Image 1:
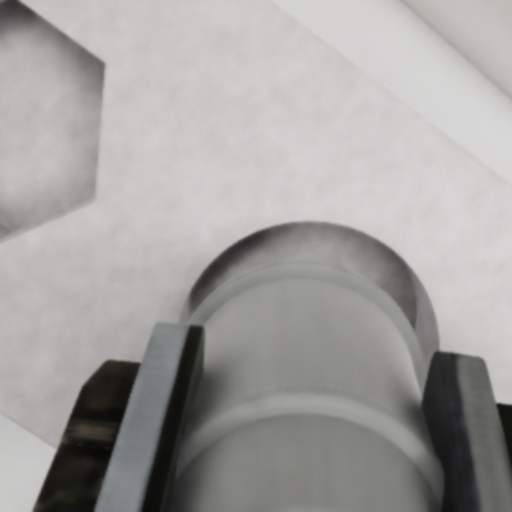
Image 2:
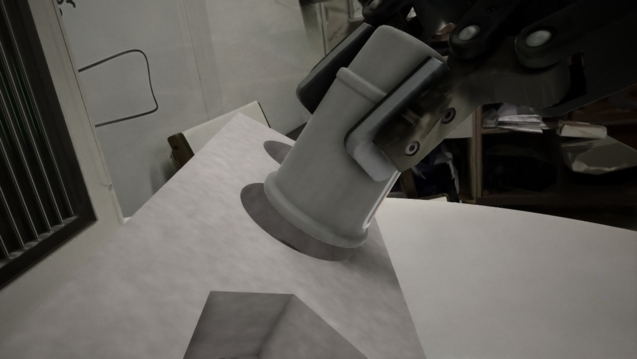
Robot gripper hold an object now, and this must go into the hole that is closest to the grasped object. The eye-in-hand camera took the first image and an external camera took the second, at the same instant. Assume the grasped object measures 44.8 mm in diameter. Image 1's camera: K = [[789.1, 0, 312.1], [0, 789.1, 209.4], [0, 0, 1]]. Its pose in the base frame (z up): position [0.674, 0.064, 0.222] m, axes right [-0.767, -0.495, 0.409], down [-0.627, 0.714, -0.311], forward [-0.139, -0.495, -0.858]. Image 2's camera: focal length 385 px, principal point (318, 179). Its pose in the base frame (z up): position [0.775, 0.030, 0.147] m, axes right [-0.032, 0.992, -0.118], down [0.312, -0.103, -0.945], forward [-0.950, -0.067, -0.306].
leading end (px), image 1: (298, 378)
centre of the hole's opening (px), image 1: (308, 351)
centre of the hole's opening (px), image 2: (299, 218)
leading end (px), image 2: (314, 211)
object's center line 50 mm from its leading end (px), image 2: (383, 97)
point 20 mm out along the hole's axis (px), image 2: (323, 175)
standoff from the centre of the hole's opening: 5.4 mm
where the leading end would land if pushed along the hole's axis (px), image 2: (307, 222)
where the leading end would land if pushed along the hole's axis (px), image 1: (297, 368)
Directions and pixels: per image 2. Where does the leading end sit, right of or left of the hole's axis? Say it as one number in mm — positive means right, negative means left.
3.6
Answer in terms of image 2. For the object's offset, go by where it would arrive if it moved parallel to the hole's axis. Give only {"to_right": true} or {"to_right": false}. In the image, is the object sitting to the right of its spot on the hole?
{"to_right": true}
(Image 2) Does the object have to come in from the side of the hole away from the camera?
Yes
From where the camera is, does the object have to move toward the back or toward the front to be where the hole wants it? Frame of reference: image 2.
front
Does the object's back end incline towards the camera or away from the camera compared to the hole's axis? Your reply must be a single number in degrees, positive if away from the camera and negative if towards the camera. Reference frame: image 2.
-1
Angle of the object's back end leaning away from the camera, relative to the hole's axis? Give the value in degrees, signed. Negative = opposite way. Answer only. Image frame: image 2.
-1
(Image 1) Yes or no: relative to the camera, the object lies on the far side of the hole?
Yes
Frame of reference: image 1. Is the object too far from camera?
Yes
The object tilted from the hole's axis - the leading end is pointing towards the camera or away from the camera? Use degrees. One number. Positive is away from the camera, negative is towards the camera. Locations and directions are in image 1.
0
